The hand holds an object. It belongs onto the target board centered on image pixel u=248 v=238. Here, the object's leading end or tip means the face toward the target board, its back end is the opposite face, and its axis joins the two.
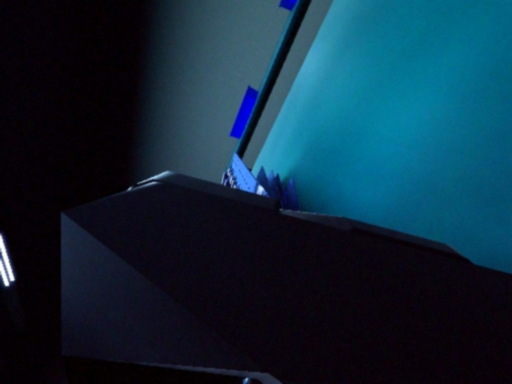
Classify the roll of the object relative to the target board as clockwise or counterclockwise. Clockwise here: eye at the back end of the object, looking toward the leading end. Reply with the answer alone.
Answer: Counterclockwise
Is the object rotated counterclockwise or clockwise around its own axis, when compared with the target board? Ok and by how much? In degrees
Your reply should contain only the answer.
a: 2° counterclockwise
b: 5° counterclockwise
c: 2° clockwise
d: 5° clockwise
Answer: b
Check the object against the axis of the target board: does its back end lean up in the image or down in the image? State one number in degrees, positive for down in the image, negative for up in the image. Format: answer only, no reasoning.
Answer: 10
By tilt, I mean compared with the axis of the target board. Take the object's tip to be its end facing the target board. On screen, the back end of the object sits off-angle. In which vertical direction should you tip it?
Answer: Up
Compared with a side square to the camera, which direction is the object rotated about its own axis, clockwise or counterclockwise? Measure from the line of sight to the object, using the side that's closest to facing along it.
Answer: Clockwise
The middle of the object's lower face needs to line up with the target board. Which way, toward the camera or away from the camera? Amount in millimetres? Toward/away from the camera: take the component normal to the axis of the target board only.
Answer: Unclear from this view: somewhere between 1.0 mm toward and 16.0 mm away. A closer look or another angle would help.
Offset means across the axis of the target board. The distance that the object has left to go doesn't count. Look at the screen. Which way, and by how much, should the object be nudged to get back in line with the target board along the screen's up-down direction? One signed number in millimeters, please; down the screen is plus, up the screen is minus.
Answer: +10.6 mm
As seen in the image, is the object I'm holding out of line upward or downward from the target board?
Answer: upward
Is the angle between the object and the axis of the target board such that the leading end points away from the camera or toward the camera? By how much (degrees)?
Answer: Away, 1°
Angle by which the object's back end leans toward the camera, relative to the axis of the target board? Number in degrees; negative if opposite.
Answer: 1
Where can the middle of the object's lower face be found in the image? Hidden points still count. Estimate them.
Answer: [233, 220]
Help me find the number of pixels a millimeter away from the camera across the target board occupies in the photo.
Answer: 0.2
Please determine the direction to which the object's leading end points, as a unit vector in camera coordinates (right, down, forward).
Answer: [0.95, 0.18, 0.24]
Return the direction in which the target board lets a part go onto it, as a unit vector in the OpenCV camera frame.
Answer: [0.92, 0.35, 0.19]
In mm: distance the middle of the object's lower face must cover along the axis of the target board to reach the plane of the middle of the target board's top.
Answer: 19.9 mm
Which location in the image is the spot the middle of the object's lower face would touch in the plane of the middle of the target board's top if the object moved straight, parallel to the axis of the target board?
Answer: [253, 227]
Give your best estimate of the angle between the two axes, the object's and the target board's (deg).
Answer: 10°
